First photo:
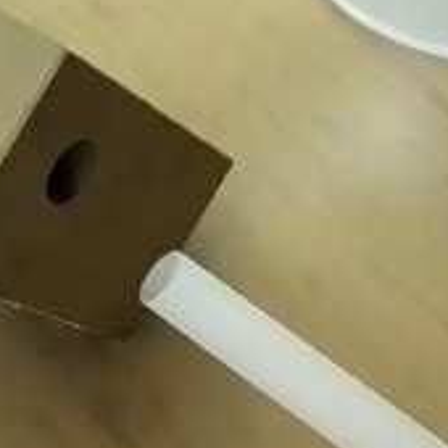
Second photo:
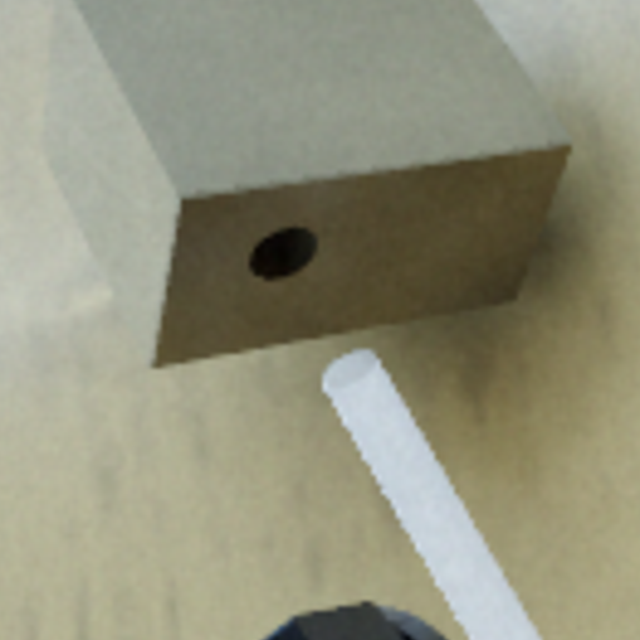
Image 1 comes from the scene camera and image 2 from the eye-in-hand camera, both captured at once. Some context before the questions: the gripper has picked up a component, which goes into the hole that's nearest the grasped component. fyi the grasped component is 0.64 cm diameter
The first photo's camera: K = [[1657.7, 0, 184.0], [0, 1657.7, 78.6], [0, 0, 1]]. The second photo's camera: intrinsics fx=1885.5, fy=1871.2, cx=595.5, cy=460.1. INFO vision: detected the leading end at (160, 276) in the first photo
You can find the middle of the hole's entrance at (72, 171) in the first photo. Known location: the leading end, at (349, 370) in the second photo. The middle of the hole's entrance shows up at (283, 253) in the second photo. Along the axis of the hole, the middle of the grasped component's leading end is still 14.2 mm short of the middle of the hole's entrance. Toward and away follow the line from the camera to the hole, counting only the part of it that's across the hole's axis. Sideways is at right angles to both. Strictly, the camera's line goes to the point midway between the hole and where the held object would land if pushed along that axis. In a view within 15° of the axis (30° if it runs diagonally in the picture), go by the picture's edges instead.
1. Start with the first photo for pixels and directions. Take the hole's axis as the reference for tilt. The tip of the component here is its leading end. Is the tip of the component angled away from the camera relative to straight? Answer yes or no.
no
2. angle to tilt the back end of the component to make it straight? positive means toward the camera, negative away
+3°
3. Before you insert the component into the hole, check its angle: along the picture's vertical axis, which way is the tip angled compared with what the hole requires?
Up
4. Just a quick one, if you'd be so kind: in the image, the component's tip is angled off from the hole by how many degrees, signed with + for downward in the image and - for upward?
-3°
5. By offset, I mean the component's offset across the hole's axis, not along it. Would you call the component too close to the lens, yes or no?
No
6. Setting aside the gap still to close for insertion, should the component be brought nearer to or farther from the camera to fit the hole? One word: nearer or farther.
nearer
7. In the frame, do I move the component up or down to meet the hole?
up
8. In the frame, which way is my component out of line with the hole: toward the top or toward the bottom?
bottom
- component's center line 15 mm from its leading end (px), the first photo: (271, 357)
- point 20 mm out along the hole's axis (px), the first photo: (216, 261)
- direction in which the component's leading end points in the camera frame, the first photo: [-0.76, -0.50, 0.43]
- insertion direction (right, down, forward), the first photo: [-0.77, -0.43, 0.47]
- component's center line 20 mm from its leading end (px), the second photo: (432, 513)
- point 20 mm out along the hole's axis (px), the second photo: (357, 385)
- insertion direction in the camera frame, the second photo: [-0.47, -0.75, 0.47]
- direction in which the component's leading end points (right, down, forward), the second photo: [-0.49, -0.77, 0.40]
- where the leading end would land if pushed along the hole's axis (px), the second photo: (298, 278)
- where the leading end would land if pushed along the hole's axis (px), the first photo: (60, 213)
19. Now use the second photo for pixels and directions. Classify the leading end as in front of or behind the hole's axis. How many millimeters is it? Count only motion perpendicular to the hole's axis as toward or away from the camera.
5 mm behind
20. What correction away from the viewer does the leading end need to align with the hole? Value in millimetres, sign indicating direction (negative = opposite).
-5
